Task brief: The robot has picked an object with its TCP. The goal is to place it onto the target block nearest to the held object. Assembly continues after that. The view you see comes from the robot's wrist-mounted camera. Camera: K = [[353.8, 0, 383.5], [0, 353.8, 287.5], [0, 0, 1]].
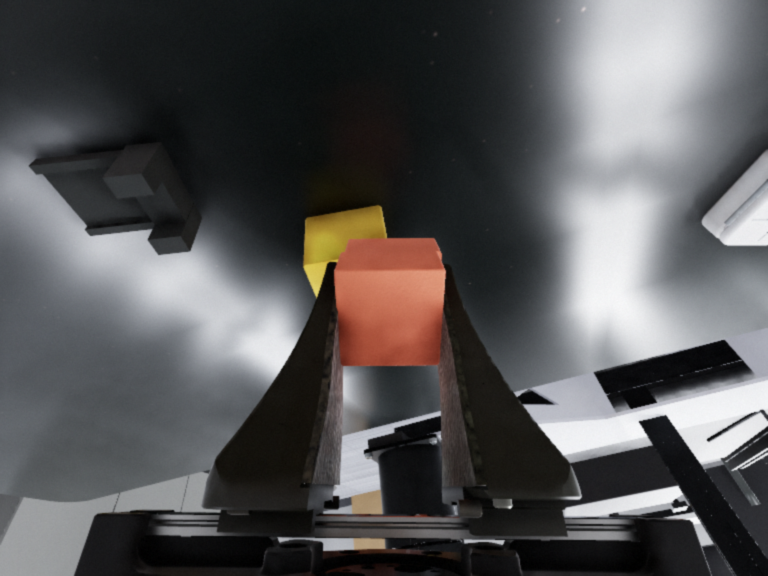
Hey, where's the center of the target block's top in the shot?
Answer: [353, 285]
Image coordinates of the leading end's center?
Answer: [391, 280]
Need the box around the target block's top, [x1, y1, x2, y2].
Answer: [301, 249, 397, 315]
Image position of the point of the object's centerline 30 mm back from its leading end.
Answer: [393, 317]
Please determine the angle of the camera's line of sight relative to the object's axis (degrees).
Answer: 23 deg
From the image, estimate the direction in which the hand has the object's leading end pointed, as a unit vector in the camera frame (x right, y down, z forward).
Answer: [0.00, -0.41, 0.91]
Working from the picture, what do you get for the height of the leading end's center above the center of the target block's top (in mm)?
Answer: 9.1 mm
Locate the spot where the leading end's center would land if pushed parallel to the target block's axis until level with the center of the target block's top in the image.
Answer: [388, 264]
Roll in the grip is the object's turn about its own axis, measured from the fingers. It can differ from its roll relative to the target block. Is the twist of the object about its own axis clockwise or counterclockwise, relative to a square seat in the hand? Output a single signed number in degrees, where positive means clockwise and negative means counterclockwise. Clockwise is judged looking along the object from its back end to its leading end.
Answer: -1
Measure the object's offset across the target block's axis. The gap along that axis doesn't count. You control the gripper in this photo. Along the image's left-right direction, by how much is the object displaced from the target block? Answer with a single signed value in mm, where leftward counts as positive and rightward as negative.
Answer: -15.9 mm
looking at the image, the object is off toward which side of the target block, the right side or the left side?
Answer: the right side
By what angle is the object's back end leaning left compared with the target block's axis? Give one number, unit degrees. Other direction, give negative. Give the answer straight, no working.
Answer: 5
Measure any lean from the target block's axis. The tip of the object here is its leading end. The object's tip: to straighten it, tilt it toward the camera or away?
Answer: Toward, by 25°.
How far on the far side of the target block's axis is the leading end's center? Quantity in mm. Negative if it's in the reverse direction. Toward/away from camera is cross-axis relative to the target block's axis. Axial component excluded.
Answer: -10.4
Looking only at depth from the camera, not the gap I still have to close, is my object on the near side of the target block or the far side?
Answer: It's on the near side.
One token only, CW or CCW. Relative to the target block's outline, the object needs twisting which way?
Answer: CCW
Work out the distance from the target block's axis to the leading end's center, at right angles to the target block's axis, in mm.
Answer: 19.0 mm
